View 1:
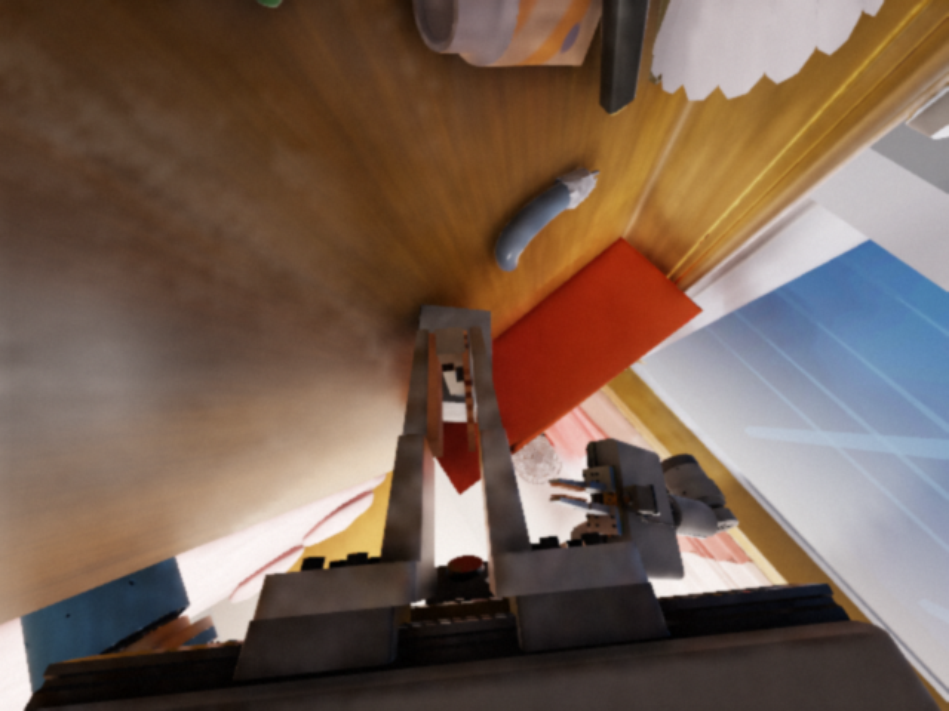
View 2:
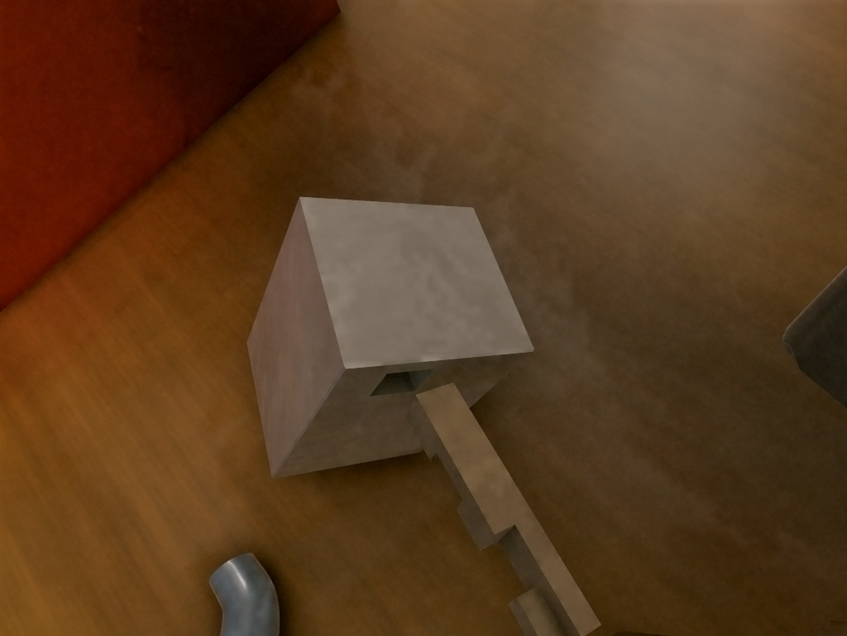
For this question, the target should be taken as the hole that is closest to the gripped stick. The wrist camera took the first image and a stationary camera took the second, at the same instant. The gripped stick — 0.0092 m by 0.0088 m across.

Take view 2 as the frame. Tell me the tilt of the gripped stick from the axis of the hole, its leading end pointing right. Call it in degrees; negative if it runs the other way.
-11
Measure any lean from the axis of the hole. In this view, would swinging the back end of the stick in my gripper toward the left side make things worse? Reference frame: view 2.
No
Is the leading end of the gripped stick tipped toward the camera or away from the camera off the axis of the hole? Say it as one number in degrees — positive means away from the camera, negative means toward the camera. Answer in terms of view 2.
4
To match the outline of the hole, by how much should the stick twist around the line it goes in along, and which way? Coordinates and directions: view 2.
Clockwise, 7°.
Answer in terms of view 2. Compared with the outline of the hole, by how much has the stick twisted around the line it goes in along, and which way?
Anticlockwise, 7°.
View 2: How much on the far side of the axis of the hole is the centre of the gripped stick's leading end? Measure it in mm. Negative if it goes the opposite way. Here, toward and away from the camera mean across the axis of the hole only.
1
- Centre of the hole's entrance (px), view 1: [465, 387]
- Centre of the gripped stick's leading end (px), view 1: [458, 386]
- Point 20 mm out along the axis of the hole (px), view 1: [470, 374]
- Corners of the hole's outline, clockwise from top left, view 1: [456, 378], [475, 379], [474, 397], [455, 395]
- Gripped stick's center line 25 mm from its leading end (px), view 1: [456, 375]
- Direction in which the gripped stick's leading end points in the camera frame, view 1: [-0.02, 0.30, 0.95]
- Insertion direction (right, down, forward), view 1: [-0.15, 0.44, 0.89]
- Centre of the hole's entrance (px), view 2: [401, 382]
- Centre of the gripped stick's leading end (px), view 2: [429, 399]
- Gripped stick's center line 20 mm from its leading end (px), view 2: [477, 482]
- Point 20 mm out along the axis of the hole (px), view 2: [429, 473]
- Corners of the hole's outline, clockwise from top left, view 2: [387, 373], [434, 368], [414, 390], [369, 396]
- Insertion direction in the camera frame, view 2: [-0.29, -0.85, 0.44]
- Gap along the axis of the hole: 5 mm
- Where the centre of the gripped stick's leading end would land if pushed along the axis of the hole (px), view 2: [422, 377]
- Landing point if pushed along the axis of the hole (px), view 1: [457, 389]
